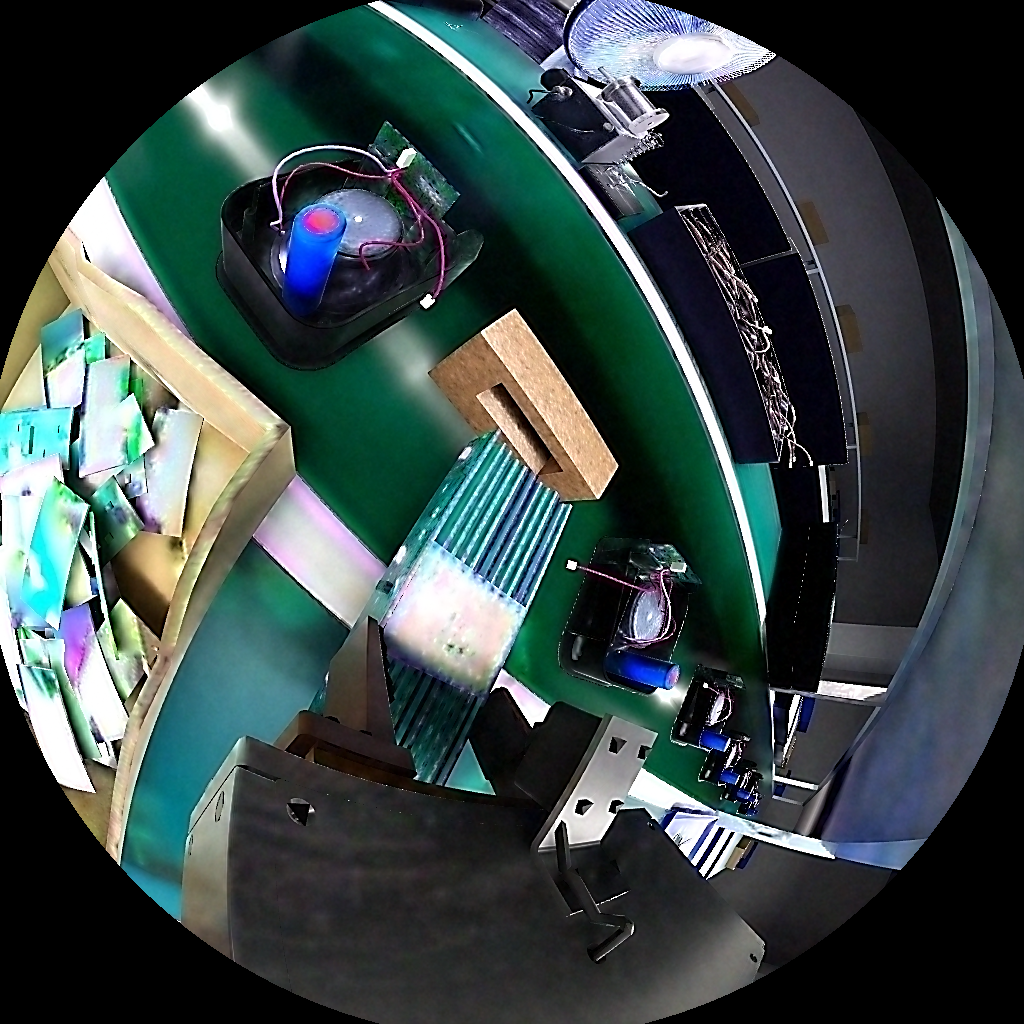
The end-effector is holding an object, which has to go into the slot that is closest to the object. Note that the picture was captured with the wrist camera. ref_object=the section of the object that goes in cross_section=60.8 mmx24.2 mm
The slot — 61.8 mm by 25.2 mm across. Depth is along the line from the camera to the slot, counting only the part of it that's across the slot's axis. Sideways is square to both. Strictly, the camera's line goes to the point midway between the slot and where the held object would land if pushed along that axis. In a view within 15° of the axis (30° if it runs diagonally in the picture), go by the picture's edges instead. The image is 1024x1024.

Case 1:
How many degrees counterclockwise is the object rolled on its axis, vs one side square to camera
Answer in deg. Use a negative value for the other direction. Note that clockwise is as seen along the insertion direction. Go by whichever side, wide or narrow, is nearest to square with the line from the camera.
-31

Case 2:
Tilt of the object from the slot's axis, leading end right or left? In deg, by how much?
left, 9 degrees

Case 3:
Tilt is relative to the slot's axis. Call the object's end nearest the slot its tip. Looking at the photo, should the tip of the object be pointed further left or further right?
It should be pointed further right.

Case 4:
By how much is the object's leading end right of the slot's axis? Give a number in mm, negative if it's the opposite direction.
15

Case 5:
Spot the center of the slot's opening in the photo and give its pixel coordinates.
(520,432)

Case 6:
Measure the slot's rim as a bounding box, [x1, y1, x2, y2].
[475, 382, 565, 475]

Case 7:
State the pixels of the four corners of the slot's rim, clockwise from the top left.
(475,395), (501,382), (565,471), (536,475)

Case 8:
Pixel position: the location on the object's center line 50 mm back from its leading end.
(481,553)

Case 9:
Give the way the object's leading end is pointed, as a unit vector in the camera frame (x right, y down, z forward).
[0.41, -0.79, 0.45]

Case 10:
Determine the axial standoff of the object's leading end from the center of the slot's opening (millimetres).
22 mm

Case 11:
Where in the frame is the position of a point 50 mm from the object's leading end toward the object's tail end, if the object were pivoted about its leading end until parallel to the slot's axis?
(466,544)

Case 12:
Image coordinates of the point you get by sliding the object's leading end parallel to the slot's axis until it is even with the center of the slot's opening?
(544,447)
